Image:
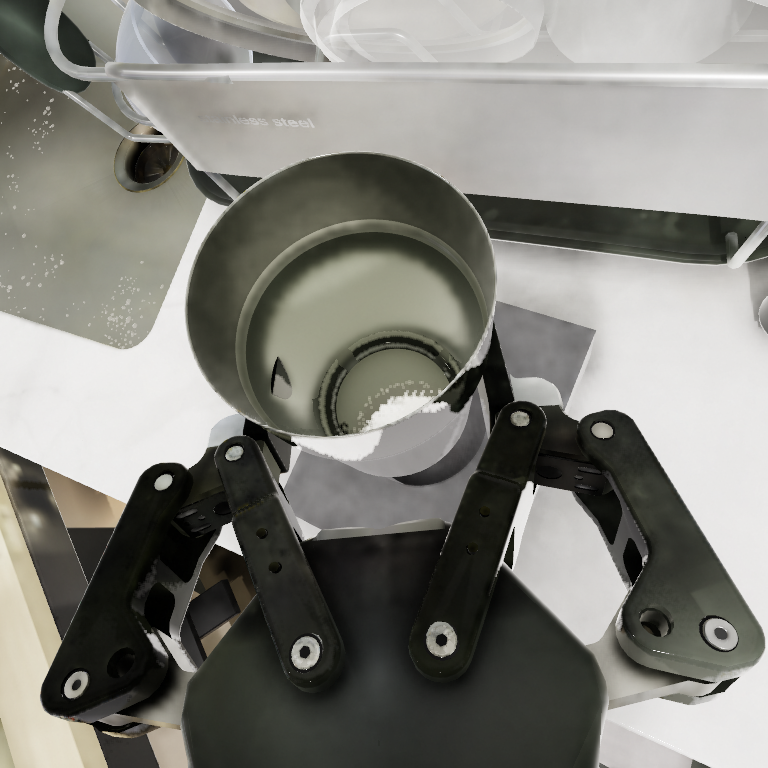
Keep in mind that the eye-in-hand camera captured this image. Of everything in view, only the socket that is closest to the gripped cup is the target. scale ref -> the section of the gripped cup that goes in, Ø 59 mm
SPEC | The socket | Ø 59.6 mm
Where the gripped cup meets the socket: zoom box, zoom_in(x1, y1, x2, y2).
zoom_in(170, 190, 570, 590)
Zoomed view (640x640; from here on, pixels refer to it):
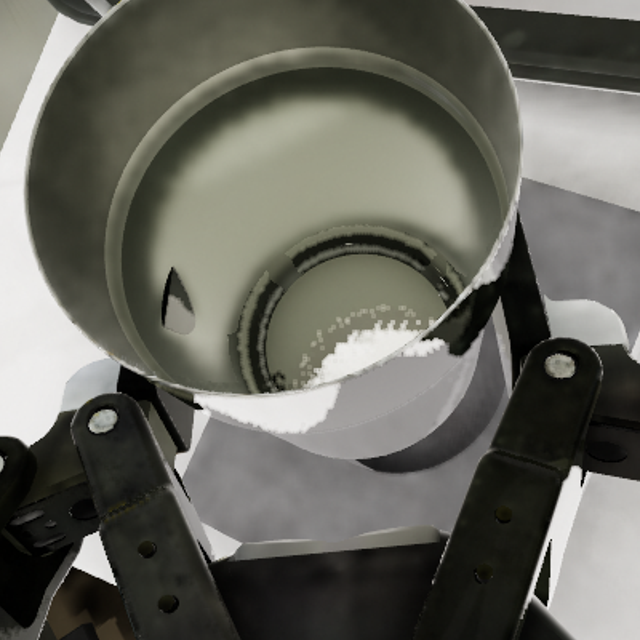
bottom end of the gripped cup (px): [358, 342]
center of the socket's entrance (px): [397, 362]
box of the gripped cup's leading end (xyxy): [252, 240, 470, 453]
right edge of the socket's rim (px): [507, 355]
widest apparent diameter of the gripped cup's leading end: 220 px
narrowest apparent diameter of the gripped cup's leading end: 209 px
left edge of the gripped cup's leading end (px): [251, 345]
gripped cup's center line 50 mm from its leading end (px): [322, 270]
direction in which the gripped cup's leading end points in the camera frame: [0.15, 0.30, 0.94]
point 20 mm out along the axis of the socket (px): [378, 347]
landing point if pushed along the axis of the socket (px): [388, 365]
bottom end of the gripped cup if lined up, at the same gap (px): [368, 338]

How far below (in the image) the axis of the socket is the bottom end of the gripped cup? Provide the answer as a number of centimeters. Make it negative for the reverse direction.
0.08

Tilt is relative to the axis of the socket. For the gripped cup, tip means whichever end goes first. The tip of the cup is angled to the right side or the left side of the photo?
It is angled to the left side.

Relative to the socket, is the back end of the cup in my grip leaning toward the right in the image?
Yes

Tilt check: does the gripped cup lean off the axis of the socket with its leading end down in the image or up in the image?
down

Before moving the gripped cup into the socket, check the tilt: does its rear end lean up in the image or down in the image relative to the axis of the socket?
up

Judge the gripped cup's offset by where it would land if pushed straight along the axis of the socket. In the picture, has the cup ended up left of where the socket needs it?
Yes
